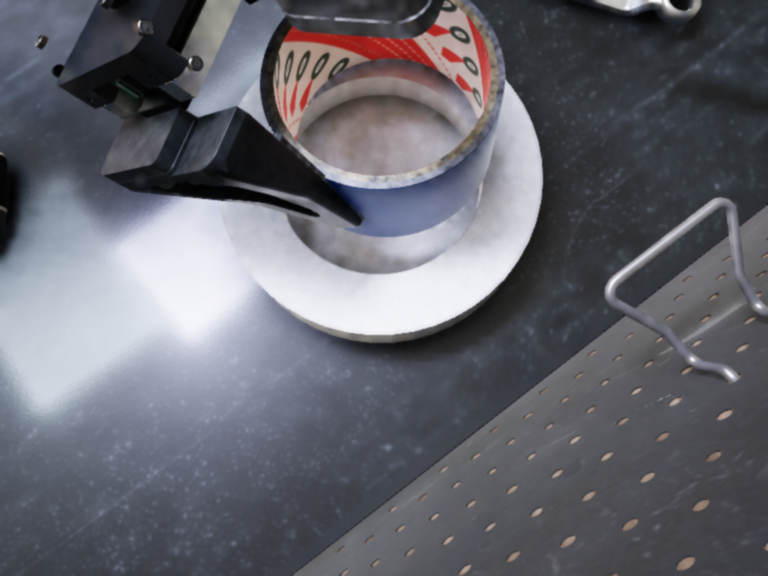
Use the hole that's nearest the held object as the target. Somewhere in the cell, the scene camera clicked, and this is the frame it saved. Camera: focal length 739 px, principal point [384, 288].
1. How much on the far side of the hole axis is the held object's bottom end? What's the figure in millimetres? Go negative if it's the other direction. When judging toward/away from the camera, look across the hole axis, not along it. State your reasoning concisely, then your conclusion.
Bottom at [387, 139], hole at [379, 172]
Gap along the axis ≈ 5.7 mm
Pushed straight in, it lands at [388, 144]
Its miss has a component of 27.5 px farther from the camera
Scale that way ≈ 2.33 px/mm
Offset = 27.5 / 2.33 = 11.8 mm
Answer: 11.8

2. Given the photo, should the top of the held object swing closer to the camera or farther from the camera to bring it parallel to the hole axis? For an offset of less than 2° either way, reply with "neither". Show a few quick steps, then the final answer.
Bottom at [387, 139]
30 mm back along its center line: [384, 101]
If it were straight, that would be at [386, 108]
The difference has a component of 6.6 px farther from the camera
At about 2.59 px/mm, that's 6.6 / 2.59 = 2.5 mm
Its top leans asin(2.5 / 30) = 5° that way, so its bottom points closer to the camera
Answer: closer

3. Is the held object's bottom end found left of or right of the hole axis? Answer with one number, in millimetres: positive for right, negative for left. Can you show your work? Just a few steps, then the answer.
Bottom at [387, 139], hole at [379, 172]
Gap along the axis ≈ 5.7 mm
Pushed straight in, it lands at [388, 144]
Its miss has a component of 11.0 px right
Scale that way ≈ 2.45 px/mm
Offset = 11.0 / 2.45 = 4.5 mm
Answer: 4.5

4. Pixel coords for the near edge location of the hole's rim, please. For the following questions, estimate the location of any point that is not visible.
[386, 274]

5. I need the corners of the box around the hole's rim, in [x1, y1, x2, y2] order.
[276, 77, 482, 273]

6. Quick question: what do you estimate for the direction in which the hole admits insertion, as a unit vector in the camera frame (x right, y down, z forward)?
[0.03, 0.18, 0.98]

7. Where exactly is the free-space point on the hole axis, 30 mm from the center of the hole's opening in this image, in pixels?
[376, 145]

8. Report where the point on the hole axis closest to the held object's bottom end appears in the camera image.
[378, 168]
